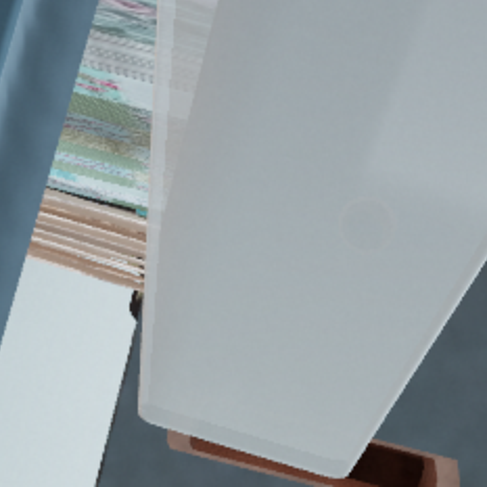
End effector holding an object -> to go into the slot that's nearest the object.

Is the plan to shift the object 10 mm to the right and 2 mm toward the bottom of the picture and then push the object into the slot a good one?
No. Swing the object's rear end 5° to the left and 17° toward the bottom of the picture, pivoting on its leading end. Then make that move, and guide it straight in.

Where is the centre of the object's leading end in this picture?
(242, 443)

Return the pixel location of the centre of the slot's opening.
(313, 454)

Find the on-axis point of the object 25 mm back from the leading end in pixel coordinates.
(257, 397)

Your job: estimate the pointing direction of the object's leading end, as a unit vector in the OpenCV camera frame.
[-0.05, 0.44, 0.89]

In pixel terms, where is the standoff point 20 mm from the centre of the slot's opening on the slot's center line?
(316, 465)

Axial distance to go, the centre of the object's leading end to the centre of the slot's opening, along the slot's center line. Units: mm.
Can't tell exactly from nearly end-on: roughly 0 to 18 mm. A look from the side would settle it.

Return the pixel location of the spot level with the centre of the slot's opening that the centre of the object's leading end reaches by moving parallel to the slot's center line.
(242, 442)

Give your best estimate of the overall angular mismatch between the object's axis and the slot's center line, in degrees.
17
